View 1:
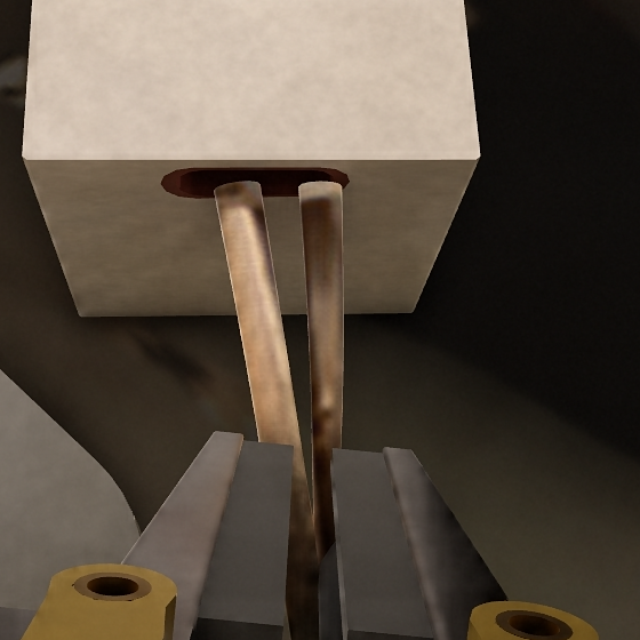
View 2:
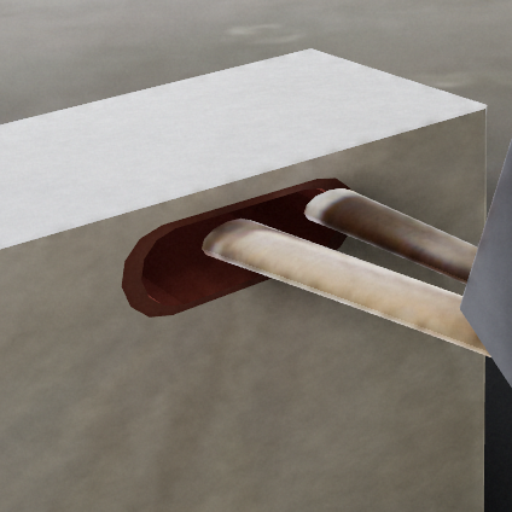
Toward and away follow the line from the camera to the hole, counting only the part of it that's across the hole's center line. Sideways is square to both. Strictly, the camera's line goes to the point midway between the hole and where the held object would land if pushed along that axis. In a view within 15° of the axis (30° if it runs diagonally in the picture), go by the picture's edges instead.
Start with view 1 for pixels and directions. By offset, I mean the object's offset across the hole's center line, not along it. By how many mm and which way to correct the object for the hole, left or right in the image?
3.8 mm left
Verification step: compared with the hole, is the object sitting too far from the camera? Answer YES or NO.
NO
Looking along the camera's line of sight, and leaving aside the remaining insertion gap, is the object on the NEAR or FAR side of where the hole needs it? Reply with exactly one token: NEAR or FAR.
NEAR
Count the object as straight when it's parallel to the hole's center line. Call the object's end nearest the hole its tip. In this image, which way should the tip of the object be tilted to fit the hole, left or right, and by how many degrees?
Right, 4 degrees
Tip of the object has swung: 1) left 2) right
1
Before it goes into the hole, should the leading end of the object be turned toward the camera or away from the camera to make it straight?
toward
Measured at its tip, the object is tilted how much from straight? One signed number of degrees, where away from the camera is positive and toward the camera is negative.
+2°
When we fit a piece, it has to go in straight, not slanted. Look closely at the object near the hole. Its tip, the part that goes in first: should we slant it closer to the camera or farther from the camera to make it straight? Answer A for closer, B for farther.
A
